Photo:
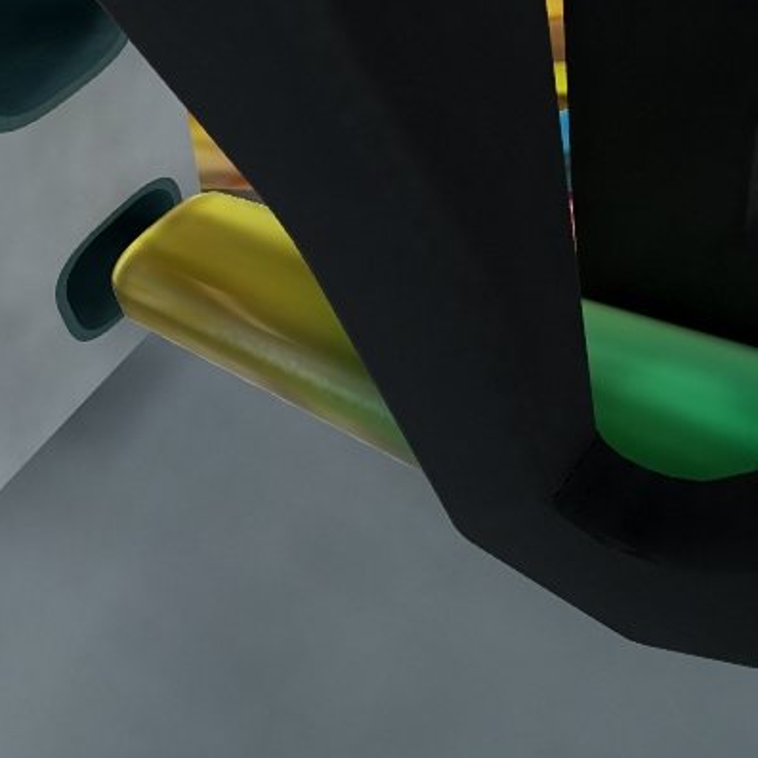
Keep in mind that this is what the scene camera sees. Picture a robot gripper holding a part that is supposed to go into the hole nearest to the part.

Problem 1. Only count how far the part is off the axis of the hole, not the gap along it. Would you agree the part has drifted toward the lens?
Yes
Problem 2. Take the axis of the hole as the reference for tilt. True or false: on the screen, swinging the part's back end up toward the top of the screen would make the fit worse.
False
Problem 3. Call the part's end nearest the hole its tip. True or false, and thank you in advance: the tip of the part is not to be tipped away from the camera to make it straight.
True
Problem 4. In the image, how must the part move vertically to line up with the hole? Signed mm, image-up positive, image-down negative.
-3 mm
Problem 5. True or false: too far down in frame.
False
